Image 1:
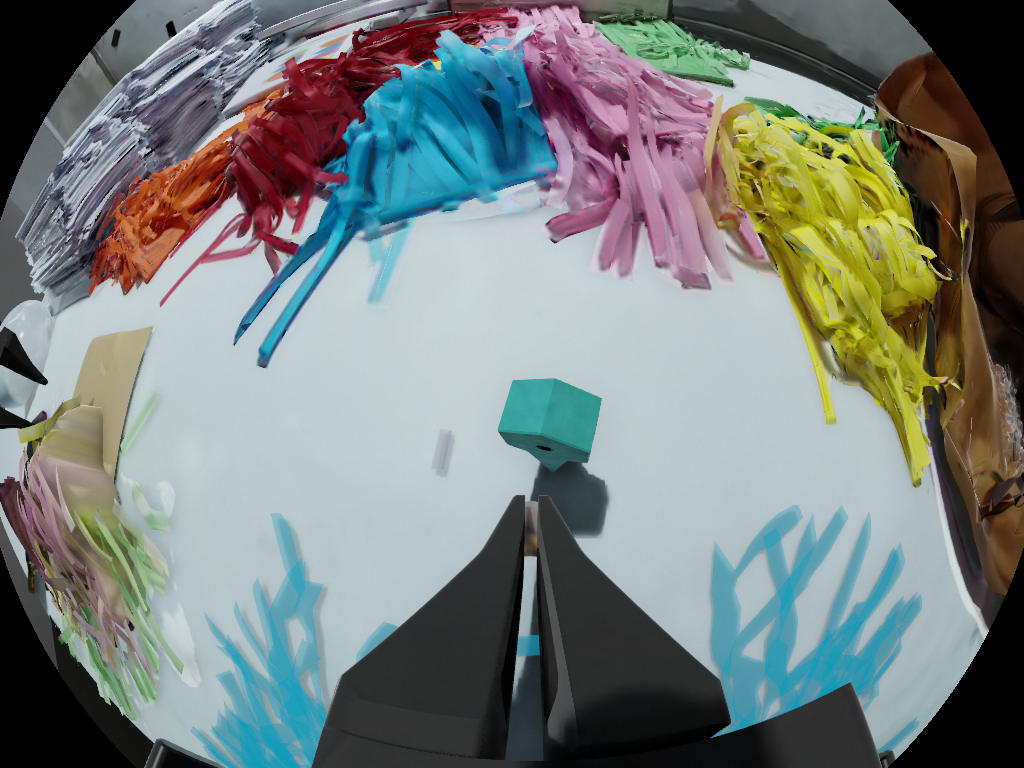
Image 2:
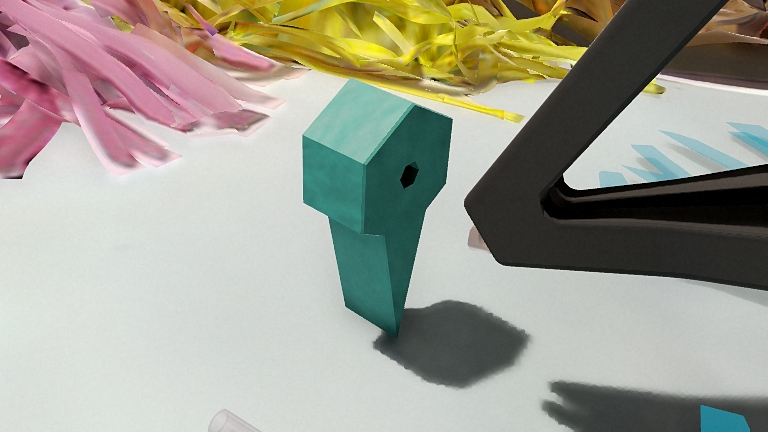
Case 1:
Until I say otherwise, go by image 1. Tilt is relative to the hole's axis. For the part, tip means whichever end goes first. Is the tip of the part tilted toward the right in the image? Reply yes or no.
no
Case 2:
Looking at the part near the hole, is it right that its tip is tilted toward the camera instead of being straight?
No
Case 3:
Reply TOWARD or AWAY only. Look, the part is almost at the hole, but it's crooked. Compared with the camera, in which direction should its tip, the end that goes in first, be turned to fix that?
TOWARD
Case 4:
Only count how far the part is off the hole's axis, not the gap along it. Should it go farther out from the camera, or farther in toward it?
Farther in toward the camera, 6.8 mm.
